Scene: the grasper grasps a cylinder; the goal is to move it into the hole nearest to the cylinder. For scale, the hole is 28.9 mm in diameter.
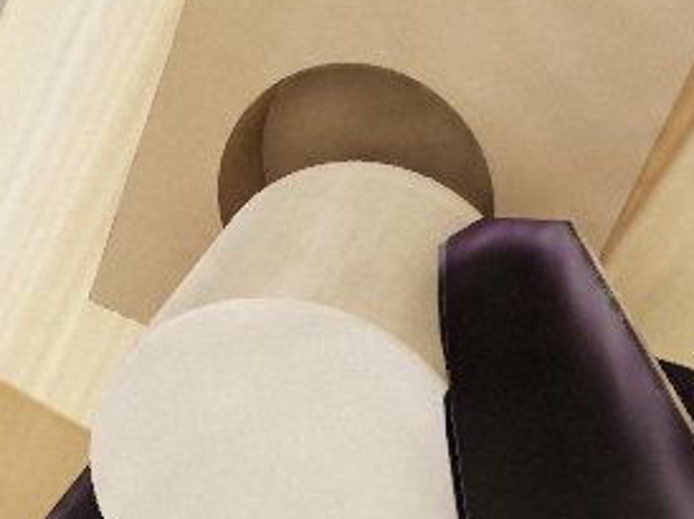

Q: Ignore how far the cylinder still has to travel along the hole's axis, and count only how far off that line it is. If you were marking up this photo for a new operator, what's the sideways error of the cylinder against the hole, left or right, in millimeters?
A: Right, 6.4 mm
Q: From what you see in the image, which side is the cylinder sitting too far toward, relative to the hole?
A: The right
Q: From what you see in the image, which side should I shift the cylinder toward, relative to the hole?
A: The left
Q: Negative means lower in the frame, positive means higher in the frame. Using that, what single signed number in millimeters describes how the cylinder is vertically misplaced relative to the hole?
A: -2.2 mm
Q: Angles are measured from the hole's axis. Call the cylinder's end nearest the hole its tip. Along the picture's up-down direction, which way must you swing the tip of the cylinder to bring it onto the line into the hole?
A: Downward
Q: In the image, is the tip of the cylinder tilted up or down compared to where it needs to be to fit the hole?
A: up
